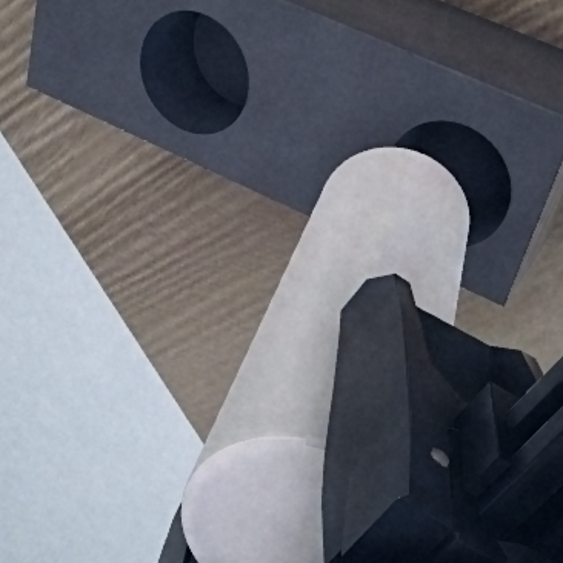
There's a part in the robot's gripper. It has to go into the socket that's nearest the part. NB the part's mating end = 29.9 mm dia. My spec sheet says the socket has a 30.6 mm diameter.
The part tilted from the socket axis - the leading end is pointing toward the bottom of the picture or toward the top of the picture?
Up
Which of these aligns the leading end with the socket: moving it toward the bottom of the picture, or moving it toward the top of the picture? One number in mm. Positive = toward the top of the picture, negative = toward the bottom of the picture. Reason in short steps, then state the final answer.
Leading end at (393, 216), socket at (446, 185)
Gap along the axis ≈ 37.5 mm
Pushed straight in, it lands at (454, 156)
Its miss has a component of 30.1 px toward the top of the picture
Scale that way ≈ 4.16 px/mm
Offset = 30.1 / 4.16 = 7.2 mm
=> -7.2
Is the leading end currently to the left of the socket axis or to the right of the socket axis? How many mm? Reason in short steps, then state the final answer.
Leading end at (393, 216), socket at (446, 185)
Gap along the axis ≈ 37.5 mm
Pushed straight in, it lands at (454, 156)
Its miss has a component of 7.3 px to the right
Scale that way ≈ 4.26 px/mm
Offset = 7.3 / 4.26 = 1.7 mm
=> 1.7 mm right
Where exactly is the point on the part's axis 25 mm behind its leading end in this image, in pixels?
(374, 279)
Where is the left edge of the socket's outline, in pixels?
(384, 176)
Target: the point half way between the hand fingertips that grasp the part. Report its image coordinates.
(346, 423)
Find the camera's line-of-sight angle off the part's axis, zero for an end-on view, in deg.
27
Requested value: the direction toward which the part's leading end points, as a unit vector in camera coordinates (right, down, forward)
[0.16, -0.45, 0.88]
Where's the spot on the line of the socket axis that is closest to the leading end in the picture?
(385, 248)
